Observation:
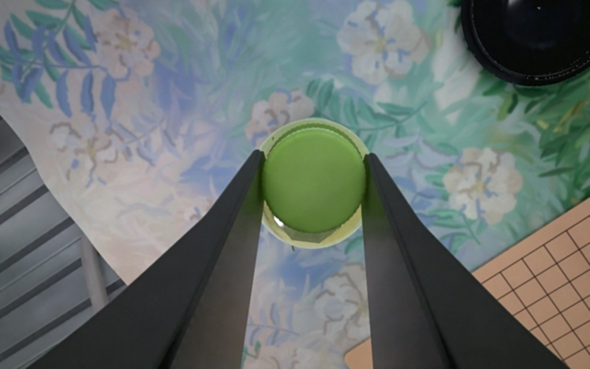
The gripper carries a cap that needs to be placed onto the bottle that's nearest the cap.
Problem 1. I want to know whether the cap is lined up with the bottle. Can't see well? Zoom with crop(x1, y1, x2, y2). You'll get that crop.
crop(150, 20, 390, 260)
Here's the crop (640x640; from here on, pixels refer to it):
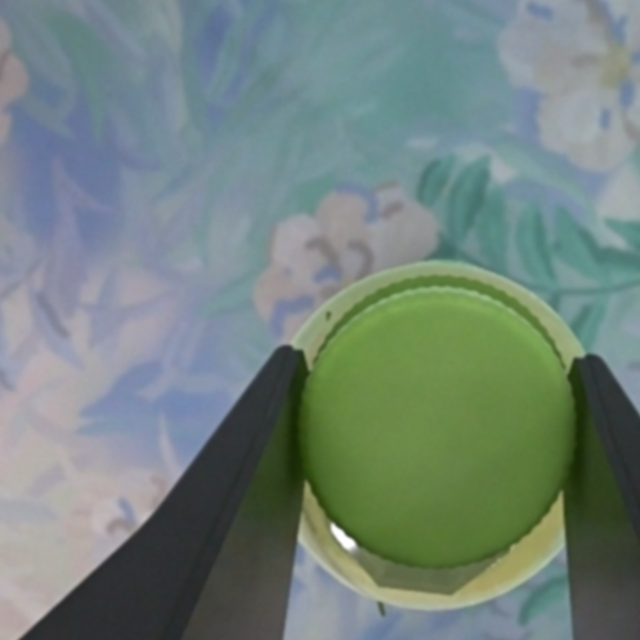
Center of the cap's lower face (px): [436, 410]
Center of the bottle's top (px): [425, 505]
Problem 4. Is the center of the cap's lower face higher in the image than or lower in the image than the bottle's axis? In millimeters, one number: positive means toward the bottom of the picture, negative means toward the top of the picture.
-14.9
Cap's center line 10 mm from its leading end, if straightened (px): [435, 423]
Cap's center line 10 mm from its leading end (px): [436, 423]
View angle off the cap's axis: 9°
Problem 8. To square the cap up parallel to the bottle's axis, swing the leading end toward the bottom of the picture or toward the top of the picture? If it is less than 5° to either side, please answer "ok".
ok
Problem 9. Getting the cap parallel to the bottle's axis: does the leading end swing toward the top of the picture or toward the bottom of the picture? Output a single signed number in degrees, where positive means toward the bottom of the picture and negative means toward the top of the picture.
+1
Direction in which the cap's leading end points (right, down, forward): [0.05, -0.18, 0.98]
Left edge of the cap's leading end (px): [303, 409]
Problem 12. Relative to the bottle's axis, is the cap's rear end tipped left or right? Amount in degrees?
1° right
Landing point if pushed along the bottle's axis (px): [437, 398]
